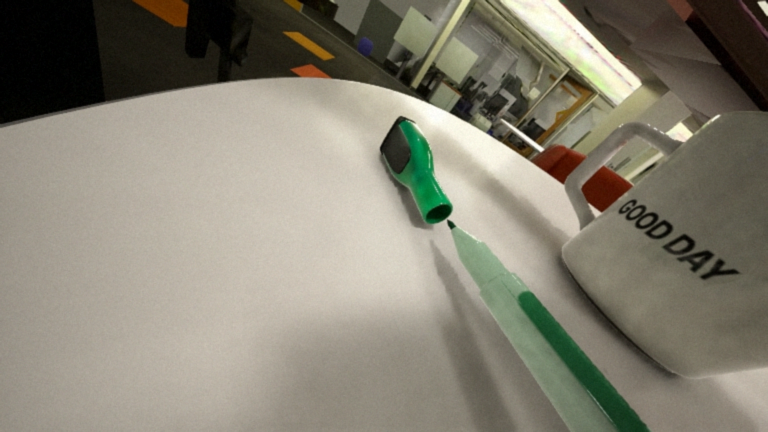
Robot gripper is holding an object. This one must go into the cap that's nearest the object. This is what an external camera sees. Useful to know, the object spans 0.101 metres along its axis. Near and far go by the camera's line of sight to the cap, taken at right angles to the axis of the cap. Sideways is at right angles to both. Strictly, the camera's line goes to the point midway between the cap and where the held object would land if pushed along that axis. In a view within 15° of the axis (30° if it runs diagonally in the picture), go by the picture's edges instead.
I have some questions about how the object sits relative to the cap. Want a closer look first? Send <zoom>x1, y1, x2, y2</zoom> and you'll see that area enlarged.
<zoom>370, 170, 530, 330</zoom>
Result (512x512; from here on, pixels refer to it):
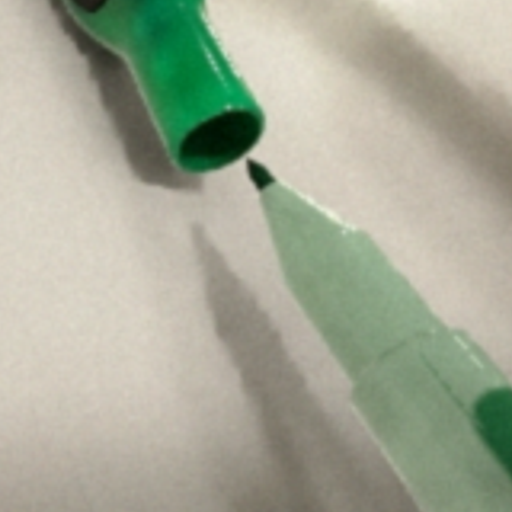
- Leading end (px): (246, 157)
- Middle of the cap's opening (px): (219, 141)
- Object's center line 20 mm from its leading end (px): (369, 318)
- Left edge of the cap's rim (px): (180, 161)
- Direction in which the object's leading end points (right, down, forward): [-0.32, -0.64, 0.70]
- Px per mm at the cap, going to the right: 9.9
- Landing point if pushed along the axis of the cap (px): (230, 129)
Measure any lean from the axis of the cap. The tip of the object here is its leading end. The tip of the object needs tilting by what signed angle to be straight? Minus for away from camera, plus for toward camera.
+5°
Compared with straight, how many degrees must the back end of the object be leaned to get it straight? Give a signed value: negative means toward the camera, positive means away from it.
+5°
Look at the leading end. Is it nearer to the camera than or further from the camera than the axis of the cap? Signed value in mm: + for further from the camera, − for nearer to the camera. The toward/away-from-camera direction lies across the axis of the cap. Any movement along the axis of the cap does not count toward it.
-1.1
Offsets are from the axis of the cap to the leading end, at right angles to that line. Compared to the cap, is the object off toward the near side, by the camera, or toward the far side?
Toward the near side, 1.1 mm.
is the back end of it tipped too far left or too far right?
right
